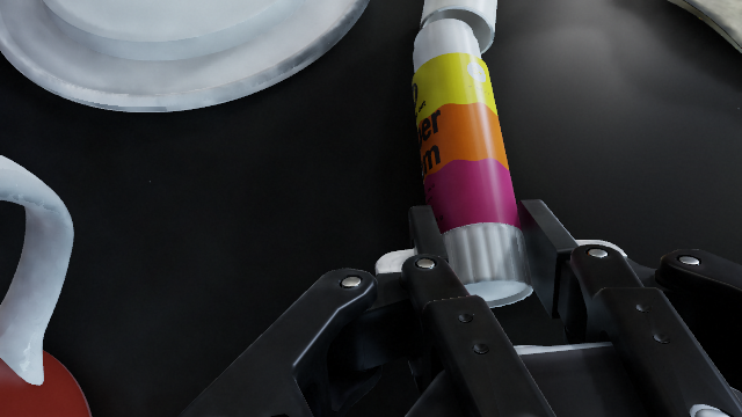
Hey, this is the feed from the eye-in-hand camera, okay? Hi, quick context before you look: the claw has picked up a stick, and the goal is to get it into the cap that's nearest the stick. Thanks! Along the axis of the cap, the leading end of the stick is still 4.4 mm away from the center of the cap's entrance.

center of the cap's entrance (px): (456, 35)
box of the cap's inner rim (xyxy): [421, 8, 491, 59]
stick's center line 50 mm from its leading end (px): (460, 143)
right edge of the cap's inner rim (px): (490, 39)
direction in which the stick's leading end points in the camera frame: [-0.06, -0.89, 0.46]
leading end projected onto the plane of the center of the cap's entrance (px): (444, 32)
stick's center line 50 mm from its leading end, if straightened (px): (427, 145)

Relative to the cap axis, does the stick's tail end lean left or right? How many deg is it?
right, 13°

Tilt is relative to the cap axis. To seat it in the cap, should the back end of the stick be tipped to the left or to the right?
left

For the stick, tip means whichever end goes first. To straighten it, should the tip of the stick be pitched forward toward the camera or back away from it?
The tip should be pitched forward toward the camera.

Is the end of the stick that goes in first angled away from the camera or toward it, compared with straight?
away
